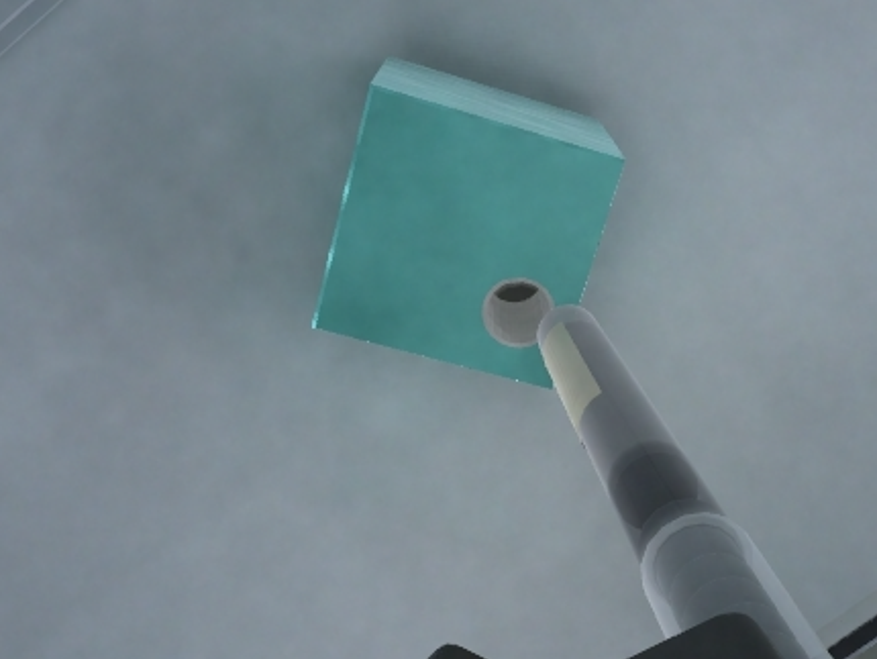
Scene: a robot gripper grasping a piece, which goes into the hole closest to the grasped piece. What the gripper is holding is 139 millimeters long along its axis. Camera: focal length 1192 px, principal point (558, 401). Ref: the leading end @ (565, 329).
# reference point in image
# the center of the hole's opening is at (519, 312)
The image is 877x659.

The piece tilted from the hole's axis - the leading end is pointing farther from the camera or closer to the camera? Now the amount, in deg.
1° farther
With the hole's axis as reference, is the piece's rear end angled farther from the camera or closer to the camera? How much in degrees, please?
1° closer
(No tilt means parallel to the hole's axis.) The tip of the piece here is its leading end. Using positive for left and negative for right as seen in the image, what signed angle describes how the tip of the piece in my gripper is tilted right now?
5°
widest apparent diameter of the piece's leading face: 58 px
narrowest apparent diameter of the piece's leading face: 54 px
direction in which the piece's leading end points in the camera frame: [-0.15, -0.33, 0.93]
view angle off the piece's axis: 18°
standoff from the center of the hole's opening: 12 mm
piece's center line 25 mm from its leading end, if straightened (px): (578, 386)
